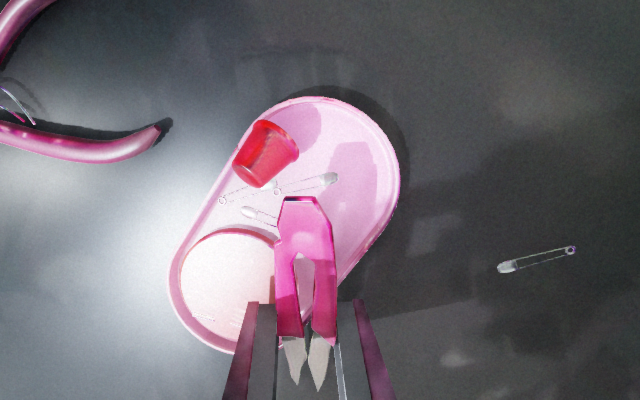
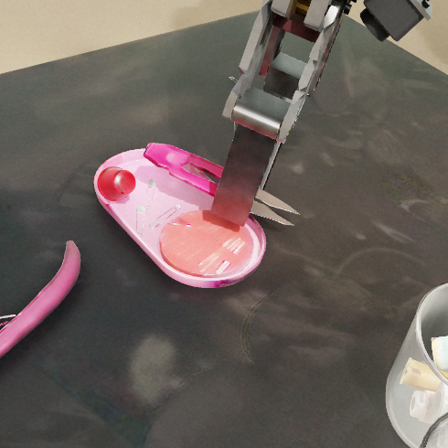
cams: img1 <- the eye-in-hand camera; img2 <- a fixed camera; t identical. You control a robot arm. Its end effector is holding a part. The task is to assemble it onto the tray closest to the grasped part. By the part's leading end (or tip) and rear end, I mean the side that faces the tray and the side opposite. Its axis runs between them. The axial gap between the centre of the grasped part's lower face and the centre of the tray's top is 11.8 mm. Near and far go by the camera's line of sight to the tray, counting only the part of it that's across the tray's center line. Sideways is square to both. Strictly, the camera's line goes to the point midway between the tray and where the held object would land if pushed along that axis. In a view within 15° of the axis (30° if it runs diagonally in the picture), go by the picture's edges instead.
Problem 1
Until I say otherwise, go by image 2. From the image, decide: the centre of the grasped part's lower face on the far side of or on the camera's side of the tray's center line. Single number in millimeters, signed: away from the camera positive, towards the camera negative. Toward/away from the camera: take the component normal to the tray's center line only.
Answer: 9.0
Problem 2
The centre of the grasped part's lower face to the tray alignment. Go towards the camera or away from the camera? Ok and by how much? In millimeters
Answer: towards, 9.0 mm
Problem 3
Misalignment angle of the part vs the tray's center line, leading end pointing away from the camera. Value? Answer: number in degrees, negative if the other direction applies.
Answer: 7
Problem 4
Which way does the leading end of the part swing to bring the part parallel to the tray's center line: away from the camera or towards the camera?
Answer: towards
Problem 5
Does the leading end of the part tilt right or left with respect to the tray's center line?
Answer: left
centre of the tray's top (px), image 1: (273, 241)
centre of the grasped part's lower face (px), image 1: (307, 304)
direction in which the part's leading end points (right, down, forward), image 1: [0.18, -0.47, 0.87]
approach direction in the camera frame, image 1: [0.13, -0.27, 0.95]
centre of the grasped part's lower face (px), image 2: (221, 185)
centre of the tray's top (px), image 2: (178, 208)
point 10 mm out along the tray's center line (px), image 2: (178, 194)
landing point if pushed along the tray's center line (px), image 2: (220, 200)
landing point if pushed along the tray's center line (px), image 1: (311, 289)
